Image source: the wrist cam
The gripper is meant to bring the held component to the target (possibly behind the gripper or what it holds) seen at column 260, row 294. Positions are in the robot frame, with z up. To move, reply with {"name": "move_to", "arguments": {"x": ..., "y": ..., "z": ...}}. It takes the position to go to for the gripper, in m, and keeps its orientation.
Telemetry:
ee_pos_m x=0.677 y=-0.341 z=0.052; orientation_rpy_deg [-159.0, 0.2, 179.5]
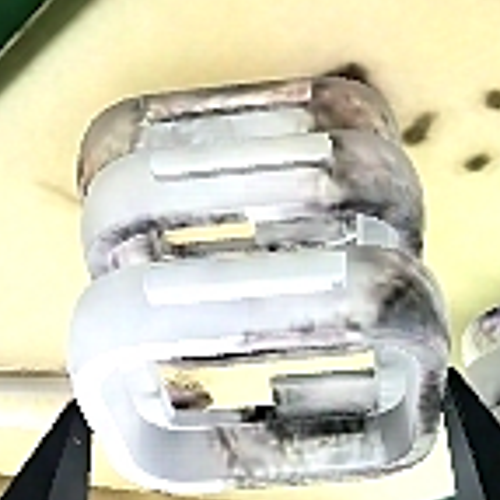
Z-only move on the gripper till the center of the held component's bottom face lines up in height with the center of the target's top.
{"name": "move_to", "arguments": {"x": 0.677, "y": -0.341, "z": 0.042}}
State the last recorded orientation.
[-159.0, 0.2, 179.5]
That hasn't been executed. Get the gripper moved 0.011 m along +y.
{"name": "move_to", "arguments": {"x": 0.677, "y": -0.330, "z": 0.052}}
